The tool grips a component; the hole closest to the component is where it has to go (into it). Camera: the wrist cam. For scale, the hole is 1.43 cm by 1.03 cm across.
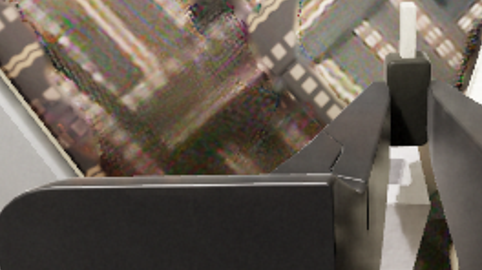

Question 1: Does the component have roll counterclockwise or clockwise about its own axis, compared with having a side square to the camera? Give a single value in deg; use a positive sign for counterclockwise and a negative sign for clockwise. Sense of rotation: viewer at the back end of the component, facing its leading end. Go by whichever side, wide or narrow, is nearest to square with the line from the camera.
9.5
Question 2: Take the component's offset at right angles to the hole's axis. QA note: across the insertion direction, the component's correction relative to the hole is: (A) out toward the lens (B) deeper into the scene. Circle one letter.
B
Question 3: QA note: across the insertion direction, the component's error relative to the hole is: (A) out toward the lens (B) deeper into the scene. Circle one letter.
A
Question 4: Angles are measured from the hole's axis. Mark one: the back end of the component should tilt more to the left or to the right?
right
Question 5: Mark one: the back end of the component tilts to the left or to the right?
left
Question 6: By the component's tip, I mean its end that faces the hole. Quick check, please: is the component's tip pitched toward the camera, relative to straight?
Yes
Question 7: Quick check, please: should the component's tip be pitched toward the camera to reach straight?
No
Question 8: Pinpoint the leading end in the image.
(406,140)
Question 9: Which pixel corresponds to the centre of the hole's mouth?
(386,170)
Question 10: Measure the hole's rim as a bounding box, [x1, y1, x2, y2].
[362, 156, 412, 185]
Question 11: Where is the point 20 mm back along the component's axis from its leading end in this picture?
(407,70)
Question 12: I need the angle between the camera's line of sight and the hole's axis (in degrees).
44.7
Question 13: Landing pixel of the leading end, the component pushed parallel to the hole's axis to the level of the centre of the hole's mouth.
(393,196)
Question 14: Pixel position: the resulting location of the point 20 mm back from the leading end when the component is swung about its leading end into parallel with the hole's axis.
(420,77)
